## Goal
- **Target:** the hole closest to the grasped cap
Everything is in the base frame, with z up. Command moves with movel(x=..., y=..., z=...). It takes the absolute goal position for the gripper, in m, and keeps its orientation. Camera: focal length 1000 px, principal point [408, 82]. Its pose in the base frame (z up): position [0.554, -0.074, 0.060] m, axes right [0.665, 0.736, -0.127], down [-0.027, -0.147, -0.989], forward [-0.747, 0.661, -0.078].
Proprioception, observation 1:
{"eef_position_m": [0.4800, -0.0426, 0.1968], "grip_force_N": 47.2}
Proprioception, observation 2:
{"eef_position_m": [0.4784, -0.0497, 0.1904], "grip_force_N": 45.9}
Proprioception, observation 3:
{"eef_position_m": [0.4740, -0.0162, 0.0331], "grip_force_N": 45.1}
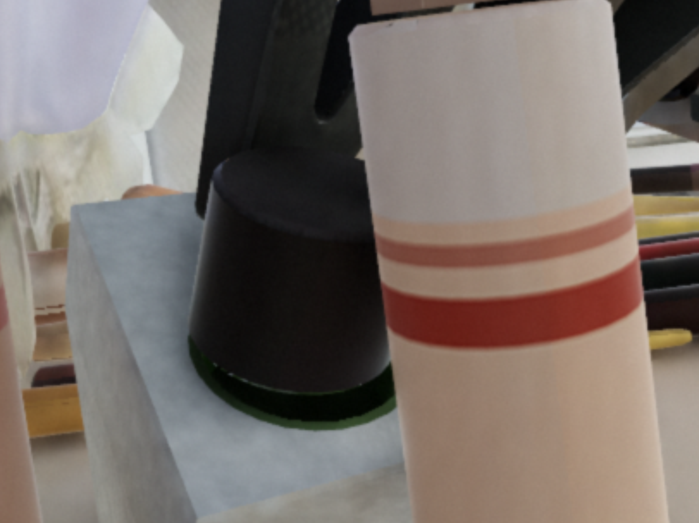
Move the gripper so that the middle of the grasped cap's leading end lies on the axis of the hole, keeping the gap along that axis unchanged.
movel(x=0.4739, y=-0.0140, z=0.0331)
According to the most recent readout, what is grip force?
45.1 N
